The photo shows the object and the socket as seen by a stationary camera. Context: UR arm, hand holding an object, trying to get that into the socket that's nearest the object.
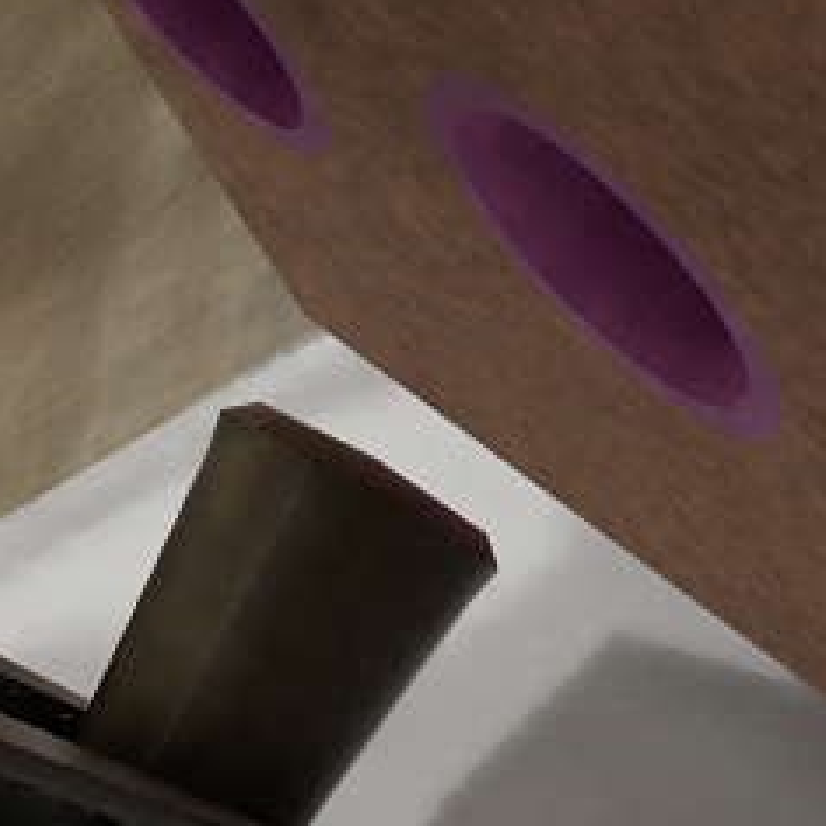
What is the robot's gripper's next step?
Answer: Swing the object's rear end 16° toward the top of the picture and 8° toward the viewer, pivoting on its leading end. Then slide it straight in.
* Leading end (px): [377, 458]
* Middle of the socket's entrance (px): [597, 260]
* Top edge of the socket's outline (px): [454, 113]
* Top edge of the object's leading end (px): [248, 383]
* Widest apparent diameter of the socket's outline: 411 px
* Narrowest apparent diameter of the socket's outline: 113 px
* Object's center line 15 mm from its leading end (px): [248, 681]
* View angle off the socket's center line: 74°
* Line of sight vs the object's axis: 89°
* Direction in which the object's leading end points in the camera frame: [0.50, -0.86, -0.03]
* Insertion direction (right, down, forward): [0.72, -0.68, 0.09]
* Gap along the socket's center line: 18 mm
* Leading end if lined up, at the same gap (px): [383, 465]
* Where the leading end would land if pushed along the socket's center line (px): [592, 253]
